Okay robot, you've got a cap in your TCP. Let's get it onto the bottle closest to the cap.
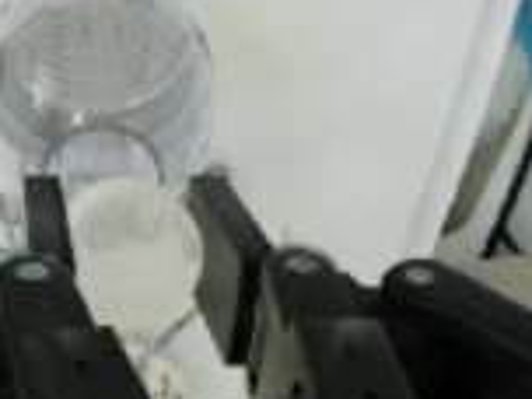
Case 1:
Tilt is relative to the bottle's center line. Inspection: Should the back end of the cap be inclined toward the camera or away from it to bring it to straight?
The back end should be inclined 24° away from the camera.
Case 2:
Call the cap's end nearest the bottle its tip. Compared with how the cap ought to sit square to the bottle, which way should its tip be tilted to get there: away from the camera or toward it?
Toward it
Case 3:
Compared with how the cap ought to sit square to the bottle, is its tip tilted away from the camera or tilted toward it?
Away from the camera
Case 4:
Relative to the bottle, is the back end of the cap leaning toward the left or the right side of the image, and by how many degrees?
Toward the right side, 8 degrees
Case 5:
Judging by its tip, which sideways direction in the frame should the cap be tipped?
Right
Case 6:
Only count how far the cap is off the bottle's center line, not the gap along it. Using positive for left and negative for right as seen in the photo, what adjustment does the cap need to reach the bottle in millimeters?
+3.5 mm
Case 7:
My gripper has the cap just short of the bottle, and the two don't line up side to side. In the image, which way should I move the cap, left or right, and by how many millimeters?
Left, 3.5 mm
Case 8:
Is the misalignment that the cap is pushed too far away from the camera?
No
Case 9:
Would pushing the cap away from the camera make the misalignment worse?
No
